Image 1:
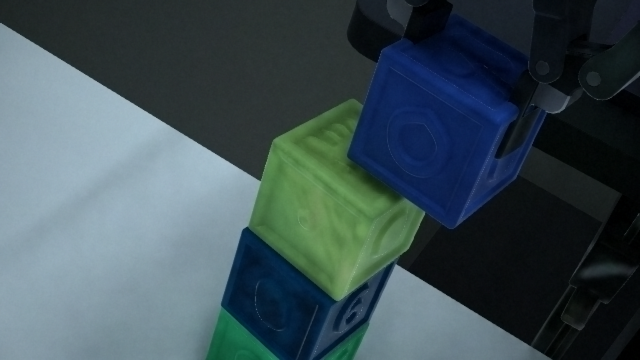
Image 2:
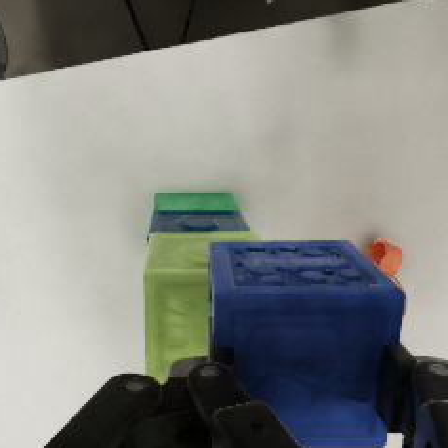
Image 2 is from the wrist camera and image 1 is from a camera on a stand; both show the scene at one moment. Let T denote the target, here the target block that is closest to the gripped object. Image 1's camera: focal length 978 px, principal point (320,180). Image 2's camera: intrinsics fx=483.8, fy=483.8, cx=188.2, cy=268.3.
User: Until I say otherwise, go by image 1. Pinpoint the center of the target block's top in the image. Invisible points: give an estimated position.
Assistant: (362,151)
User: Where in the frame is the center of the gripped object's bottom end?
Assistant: (431,169)
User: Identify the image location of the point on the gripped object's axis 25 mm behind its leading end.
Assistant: (450,121)
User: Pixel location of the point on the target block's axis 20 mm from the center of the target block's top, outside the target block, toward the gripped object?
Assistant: (376,114)
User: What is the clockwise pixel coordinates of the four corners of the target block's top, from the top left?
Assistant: (273,137), (352,94), (448,164), (373,216)
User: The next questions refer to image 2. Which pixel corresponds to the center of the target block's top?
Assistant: (209,330)
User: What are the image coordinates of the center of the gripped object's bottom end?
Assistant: (276,303)
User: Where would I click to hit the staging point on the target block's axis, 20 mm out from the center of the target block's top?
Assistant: (213,356)
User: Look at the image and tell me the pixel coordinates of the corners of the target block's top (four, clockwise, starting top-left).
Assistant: (141,271), (279,270), (271,384), (146,386)
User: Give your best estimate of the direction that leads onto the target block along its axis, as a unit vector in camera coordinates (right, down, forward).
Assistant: [-0.03, -0.36, 0.93]
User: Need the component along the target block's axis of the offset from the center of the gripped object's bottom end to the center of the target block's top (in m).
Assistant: 0.0034
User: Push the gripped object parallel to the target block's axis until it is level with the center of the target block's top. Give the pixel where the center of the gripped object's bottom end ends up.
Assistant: (274,300)
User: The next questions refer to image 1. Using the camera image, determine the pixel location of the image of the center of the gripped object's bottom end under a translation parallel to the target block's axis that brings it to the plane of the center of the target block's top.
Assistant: (429,175)
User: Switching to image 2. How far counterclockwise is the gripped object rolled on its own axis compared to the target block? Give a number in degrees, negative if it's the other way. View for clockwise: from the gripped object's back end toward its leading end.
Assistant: 0.9
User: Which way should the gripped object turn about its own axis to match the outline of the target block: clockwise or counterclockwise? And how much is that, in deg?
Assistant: 0.9 deg clockwise
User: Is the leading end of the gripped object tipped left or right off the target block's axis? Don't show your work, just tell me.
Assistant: Right
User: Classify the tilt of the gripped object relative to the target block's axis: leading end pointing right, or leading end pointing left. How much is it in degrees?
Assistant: 1.9 deg right
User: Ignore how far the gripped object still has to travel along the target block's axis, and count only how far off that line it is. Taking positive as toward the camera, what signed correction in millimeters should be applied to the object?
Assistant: -5.6 mm
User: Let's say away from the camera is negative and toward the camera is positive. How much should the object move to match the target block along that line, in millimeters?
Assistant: -5.6 mm
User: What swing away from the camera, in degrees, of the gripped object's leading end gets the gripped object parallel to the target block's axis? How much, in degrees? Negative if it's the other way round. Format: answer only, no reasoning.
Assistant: -2.2
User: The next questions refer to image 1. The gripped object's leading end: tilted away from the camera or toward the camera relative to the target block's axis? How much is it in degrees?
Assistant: 2.4 deg toward
